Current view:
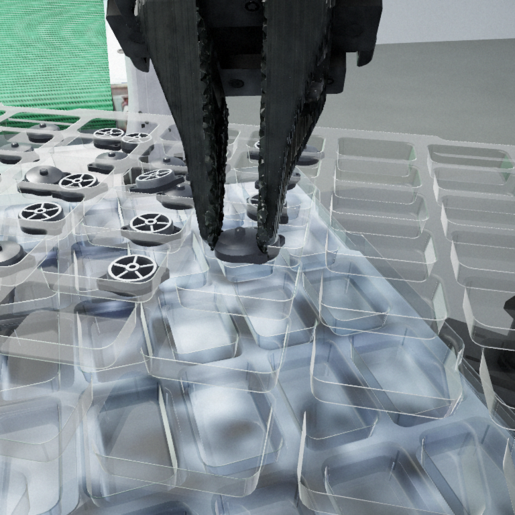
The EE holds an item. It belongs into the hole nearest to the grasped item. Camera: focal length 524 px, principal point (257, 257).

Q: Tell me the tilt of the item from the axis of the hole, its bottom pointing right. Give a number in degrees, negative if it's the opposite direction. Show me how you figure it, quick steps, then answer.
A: Bottom at (241, 251)
10 mm back along its center line: (239, 225)
If it were straight, that would be at (241, 227)
The difference has a component of 1.7 px left
At about 2.89 px/mm, that's 1.7 / 2.89 = 0.6 mm
Its top leans asin(0.6 / 10) = 3° that way, so its bottom points right
So: 3
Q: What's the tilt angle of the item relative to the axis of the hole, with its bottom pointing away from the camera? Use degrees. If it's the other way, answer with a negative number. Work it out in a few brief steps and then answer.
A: If it were straight, the item would be seen about 58° from end-on
It's seen about 66° from end-on
Its top leans 66 - 58 = 8° away from the camera, so its bottom points toward the camera
So: -8
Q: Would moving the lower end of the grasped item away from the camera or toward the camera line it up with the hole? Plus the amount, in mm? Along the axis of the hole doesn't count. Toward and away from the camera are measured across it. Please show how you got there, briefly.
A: Bottom at (241, 251), hole at (238, 271)
Gap along the axis ≈ 5.7 mm
Pushed straight in, it lands at (241, 264)
Its miss has a component of 6.9 px away from the camera
Scale that way ≈ 1.57 px/mm
Offset = 6.9 / 1.57 = 4.4 mm
So: toward, 4.4 mm
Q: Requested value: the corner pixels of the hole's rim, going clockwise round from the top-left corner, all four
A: (191, 246), (301, 258), (293, 301), (170, 286)
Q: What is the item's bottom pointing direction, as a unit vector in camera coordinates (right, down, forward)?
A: [0.05, 0.91, 0.42]
